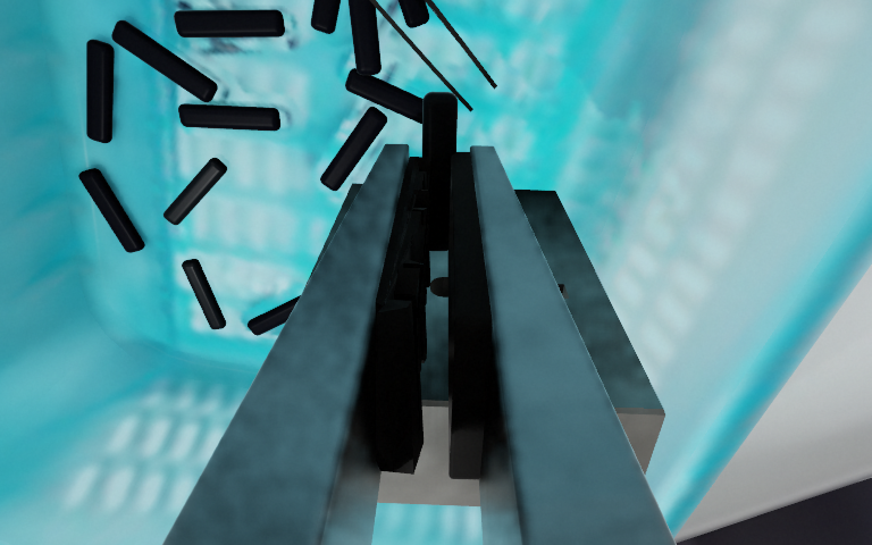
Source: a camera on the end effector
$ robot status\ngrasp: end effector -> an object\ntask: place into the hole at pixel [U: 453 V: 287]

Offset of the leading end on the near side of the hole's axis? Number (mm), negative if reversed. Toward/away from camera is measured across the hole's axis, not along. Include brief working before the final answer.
Leading end at x=437, y=249, hole at x=453, y=287
Gap along the axis ≈ 11.9 mm
Pushed straight in, it lands at x=435, y=306
Its miss has a component of 20.3 px to the near side
Scale that way ≈ 2.83 px/mm
Offset = 20.3 / 2.83 = 7.2 mm
Final answer: 7.2
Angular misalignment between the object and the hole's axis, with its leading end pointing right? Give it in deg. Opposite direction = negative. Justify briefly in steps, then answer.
Leading end at x=437, y=249
20 mm back along its center line: x=439, y=133
If it were straight, that would be at x=441, y=133
The difference has a component of 1.9 px left
At about 6.51 px/mm, that's 1.9 / 6.51 = 0.3 mm
Its rear end leans asin(0.3 / 20) = 1° that way, so its leading end points right
Final answer: 1
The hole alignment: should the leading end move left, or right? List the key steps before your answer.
Leading end at x=437, y=249, hole at x=453, y=287
Gap along the axis ≈ 11.9 mm
Pushed straight in, it lands at x=435, y=306
Its miss has a component of 17.4 px left
Scale that way ≈ 5.26 px/mm
Offset = 17.4 / 5.26 = 3.3 mm
Final answer: Right
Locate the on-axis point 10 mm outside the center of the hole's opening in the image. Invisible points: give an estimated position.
x=456, y=241
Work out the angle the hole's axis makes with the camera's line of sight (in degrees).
59
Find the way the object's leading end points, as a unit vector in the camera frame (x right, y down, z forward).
[-0.02, 0.86, 0.50]
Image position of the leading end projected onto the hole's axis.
x=456, y=232
